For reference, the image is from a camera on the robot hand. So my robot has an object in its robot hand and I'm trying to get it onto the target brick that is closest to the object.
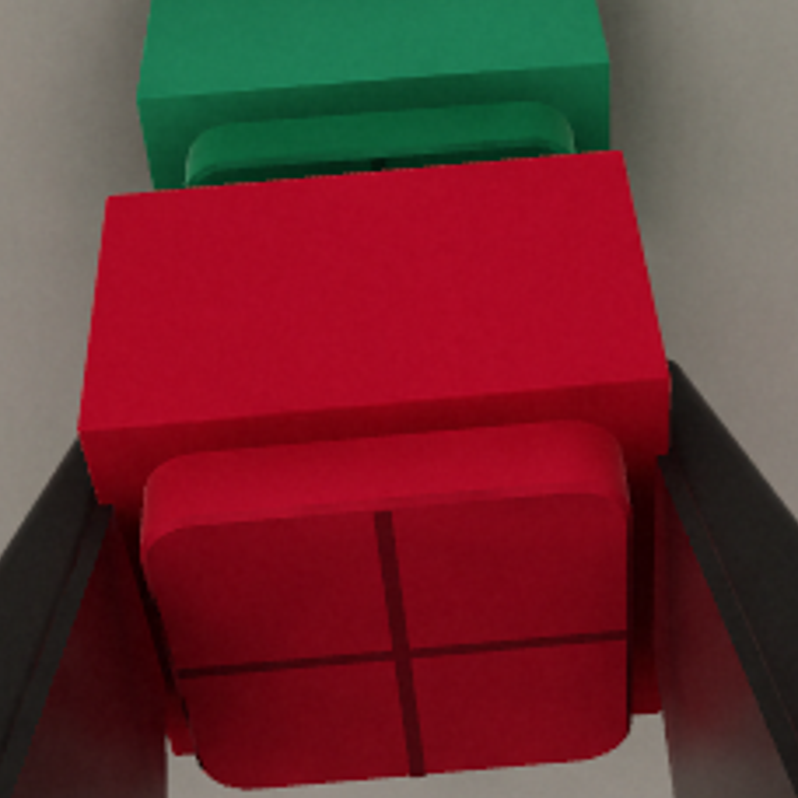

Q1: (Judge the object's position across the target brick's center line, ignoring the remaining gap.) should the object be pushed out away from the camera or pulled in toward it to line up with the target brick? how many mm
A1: pushed out away from the camera, 0.9 mm
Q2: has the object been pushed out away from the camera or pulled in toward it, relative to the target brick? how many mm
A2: pulled in toward the camera, 0.9 mm
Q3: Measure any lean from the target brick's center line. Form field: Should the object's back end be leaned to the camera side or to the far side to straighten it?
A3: The back end should be leaned 3.7° to the camera side.
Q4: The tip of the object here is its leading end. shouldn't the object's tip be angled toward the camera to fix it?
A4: no
